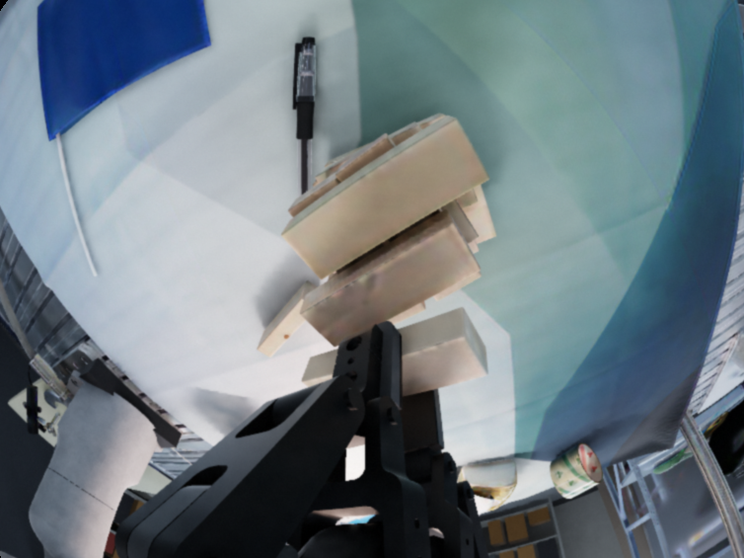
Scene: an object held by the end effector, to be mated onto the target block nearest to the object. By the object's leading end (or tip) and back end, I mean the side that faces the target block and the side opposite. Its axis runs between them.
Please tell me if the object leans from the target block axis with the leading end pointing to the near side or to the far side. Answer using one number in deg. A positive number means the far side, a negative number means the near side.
-4
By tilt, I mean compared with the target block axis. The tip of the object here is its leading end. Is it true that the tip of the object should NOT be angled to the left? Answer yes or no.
no
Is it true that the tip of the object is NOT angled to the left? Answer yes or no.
yes
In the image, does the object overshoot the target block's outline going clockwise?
Yes.
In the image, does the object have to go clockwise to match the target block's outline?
No.
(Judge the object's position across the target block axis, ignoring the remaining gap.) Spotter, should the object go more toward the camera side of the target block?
Yes
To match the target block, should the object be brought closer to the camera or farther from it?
Closer
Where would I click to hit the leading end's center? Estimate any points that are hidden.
[391, 353]
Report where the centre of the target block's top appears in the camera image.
[386, 293]
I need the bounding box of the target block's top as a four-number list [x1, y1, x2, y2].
[297, 220, 483, 349]
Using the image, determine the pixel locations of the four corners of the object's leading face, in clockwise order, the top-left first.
[309, 356], [463, 305], [486, 346], [341, 385]
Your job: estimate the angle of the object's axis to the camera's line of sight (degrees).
51°
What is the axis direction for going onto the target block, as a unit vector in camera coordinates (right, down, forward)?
[0.01, -0.55, 0.83]
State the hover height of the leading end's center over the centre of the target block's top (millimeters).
10.7 mm
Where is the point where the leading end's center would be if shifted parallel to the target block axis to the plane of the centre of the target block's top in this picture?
[391, 336]
